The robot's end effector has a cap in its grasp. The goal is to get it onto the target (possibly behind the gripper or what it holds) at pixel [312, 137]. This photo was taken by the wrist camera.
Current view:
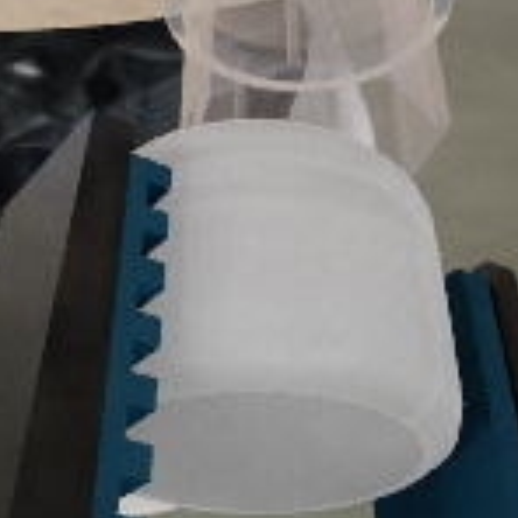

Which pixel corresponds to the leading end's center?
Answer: (255, 209)

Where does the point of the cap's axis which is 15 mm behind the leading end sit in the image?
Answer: (256, 369)

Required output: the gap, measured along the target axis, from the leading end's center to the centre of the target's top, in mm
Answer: 7

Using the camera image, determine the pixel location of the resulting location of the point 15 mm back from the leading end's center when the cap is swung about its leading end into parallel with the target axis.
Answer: (256, 374)

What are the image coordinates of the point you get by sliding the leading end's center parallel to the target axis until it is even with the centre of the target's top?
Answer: (254, 142)

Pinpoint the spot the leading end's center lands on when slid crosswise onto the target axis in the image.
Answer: (316, 205)

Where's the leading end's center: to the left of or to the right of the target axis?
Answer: left

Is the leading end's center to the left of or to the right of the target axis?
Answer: left

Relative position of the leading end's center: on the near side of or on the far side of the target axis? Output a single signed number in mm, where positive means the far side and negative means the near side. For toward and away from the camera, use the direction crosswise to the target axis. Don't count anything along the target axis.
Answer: 1

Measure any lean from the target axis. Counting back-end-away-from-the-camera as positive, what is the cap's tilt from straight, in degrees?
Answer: -4.4 degrees

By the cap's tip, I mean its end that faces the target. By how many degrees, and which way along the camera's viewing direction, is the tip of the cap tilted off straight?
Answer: 4.4° away from the camera
